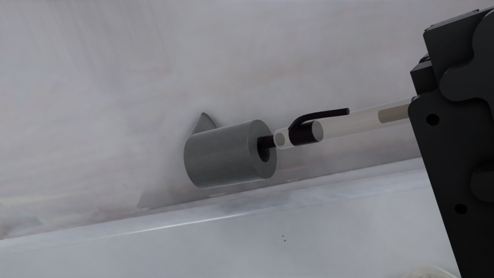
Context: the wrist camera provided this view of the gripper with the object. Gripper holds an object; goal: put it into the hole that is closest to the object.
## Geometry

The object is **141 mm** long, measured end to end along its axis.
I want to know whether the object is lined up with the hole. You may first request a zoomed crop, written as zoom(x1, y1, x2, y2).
zoom(250, 70, 370, 190)
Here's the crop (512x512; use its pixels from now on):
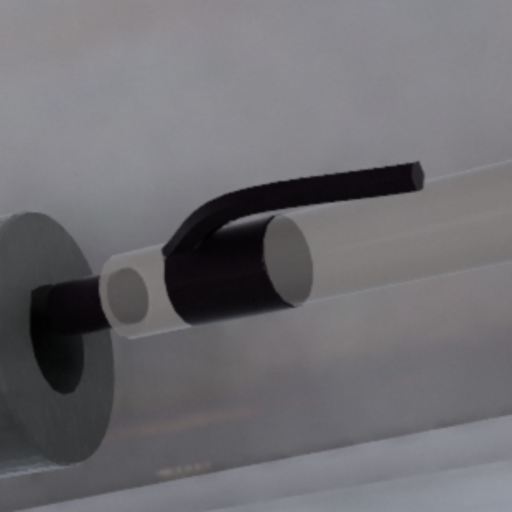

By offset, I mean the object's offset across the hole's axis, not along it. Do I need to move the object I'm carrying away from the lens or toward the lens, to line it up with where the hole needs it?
I need to move it away from the lens.

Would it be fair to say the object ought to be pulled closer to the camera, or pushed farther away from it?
pushed

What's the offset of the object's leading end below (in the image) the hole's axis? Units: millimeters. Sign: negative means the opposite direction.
-3.2

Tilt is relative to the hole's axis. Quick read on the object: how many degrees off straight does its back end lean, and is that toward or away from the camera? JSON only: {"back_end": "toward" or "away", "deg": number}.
{"back_end": "toward", "deg": 11}

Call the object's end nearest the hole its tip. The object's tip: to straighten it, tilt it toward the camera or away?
Toward, by 11°.
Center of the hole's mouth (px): (56, 336)
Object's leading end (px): (62, 310)
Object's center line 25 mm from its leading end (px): (225, 275)
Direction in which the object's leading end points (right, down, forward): [-0.75, 0.18, 0.64]
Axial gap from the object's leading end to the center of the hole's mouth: 3.3 mm
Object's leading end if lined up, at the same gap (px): (78, 332)
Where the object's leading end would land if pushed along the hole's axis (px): (40, 315)
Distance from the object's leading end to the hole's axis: 4.5 mm
